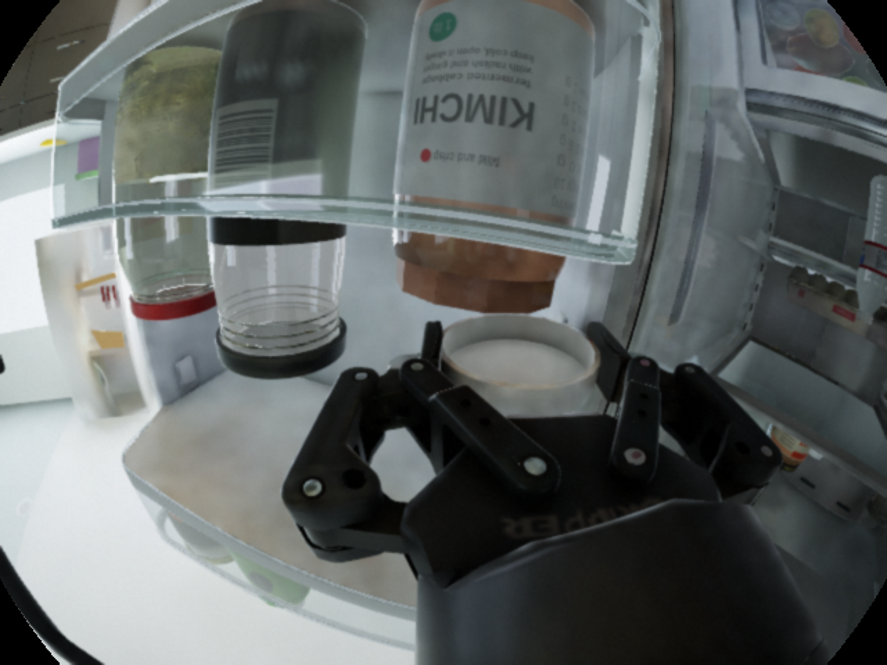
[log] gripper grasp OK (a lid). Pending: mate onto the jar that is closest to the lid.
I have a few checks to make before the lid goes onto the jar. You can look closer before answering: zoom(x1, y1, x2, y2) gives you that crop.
zoom(350, 90, 830, 570)
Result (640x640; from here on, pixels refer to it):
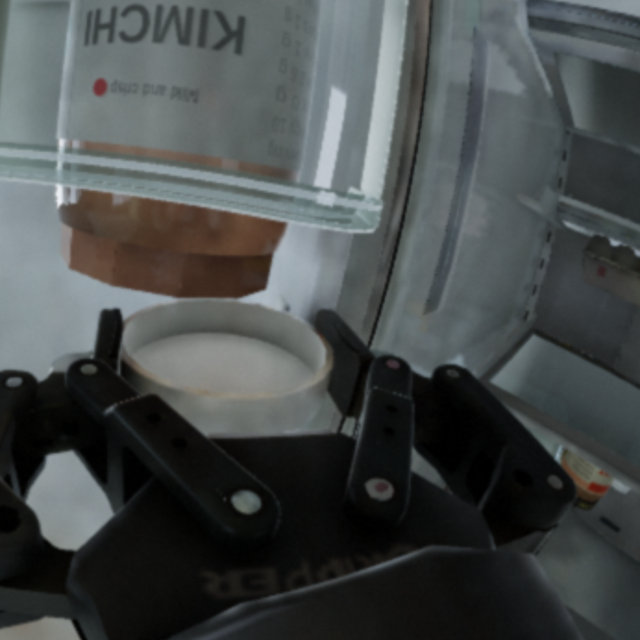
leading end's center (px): (225, 337)
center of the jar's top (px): (164, 263)
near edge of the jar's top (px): (149, 293)
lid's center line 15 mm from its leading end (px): (221, 376)
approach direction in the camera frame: [0.11, -0.92, -0.38]
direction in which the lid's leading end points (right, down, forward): [0.00, -0.91, -0.41]
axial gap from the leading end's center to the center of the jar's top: 22 mm
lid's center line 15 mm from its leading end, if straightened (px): (216, 376)
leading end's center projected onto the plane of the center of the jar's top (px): (237, 275)
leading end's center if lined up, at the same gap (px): (155, 324)
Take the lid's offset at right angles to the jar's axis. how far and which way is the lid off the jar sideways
24 mm right
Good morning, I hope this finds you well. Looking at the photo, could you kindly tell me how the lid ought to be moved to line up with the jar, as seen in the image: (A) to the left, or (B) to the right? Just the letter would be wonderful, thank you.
A
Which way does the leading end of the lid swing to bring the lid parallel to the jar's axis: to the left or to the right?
right
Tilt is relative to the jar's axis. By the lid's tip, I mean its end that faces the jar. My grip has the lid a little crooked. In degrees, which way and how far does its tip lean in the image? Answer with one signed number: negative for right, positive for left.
6°
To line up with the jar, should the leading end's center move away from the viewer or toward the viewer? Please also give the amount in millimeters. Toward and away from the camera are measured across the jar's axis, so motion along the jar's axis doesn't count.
Unclear from this view: somewhere between 2 mm toward and 8 mm away. I'd look again from closer, or from another side.
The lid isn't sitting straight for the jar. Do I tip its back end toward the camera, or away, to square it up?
Toward
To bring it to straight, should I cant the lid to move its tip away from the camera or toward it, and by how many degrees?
Tip away from the camera, 3°
